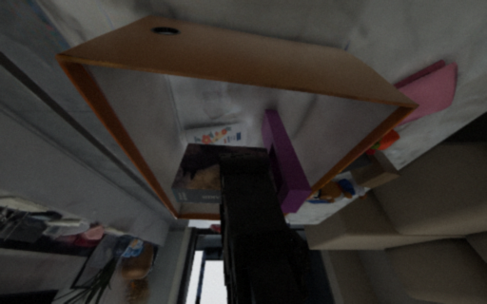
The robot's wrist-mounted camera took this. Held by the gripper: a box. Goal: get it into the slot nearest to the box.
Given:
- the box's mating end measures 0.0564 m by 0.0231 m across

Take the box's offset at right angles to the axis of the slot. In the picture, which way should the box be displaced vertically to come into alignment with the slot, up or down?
Up

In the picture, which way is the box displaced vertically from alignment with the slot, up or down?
Down

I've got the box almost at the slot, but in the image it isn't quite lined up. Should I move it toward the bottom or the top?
top
